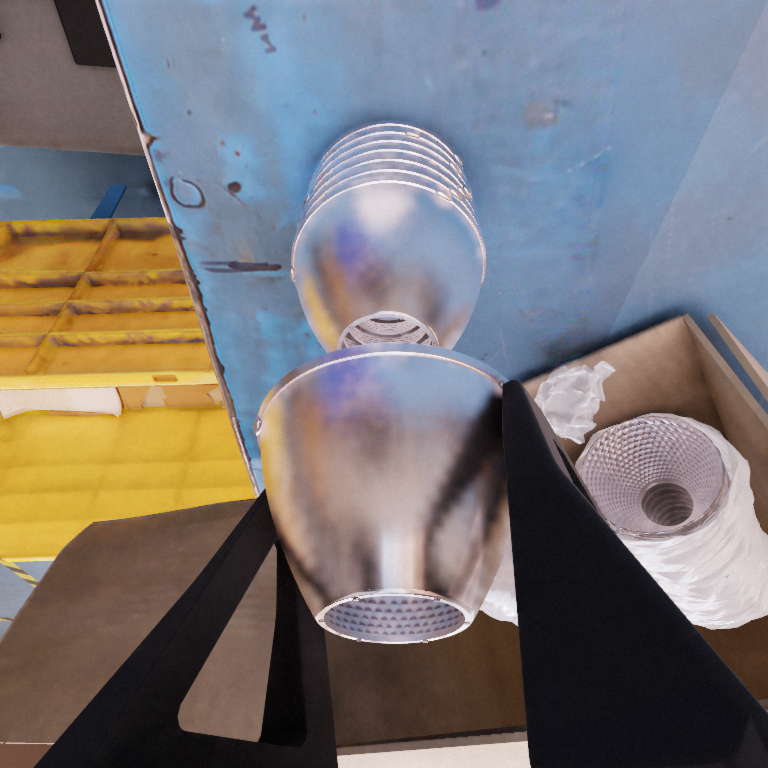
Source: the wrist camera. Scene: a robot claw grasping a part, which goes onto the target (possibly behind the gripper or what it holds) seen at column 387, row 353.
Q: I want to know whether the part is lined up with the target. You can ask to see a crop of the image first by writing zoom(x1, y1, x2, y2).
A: zoom(130, 170, 570, 610)
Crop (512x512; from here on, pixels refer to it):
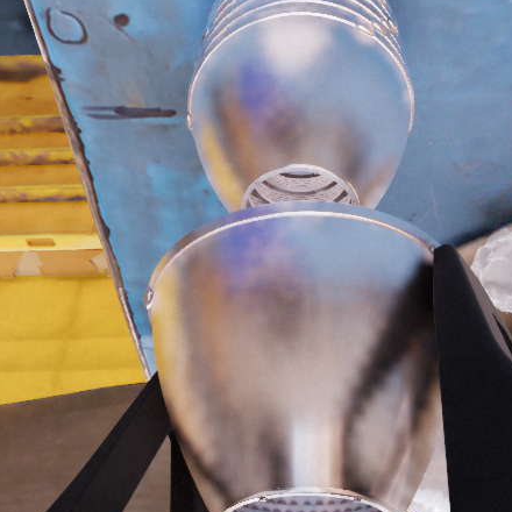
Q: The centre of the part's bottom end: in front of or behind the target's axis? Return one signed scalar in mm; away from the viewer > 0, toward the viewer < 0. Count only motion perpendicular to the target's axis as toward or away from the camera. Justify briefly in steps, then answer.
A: Leading end at (306, 315), target at (299, 213)
Gap along the axis ≈ 31.2 mm
Pushed straight on, it lands at (306, 221)
Its miss has a component of 7.8 px away from the viewer
Scale that way ≈ 2.74 px/mm
Offset = 7.8 / 2.74 = 2.8 mm
Final answer: 2.8
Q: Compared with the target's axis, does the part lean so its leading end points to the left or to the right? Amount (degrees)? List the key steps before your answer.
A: Leading end at (306, 315)
30 mm back along its center line: (307, 442)
If it were straight, that would be at (306, 442)
The difference has a component of 1.0 px to the right
At about 5.21 px/mm, that's 1.0 / 5.21 = 0.2 mm
Its tail end leans asin(0.2 / 30) = 0° that way
Final answer: 0°
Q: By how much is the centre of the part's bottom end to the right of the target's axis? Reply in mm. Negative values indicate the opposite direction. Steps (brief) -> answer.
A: Leading end at (306, 315), target at (299, 213)
Gap along the axis ≈ 31.2 mm
Pushed straight on, it lands at (306, 221)
Its miss has a component of 7.7 px to the right
Scale that way ≈ 3.77 px/mm
Offset = 7.7 / 3.77 = 2.0 mm
Final answer: 2.0
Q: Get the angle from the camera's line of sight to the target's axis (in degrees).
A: 43
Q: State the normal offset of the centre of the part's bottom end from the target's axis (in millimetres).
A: 3.5
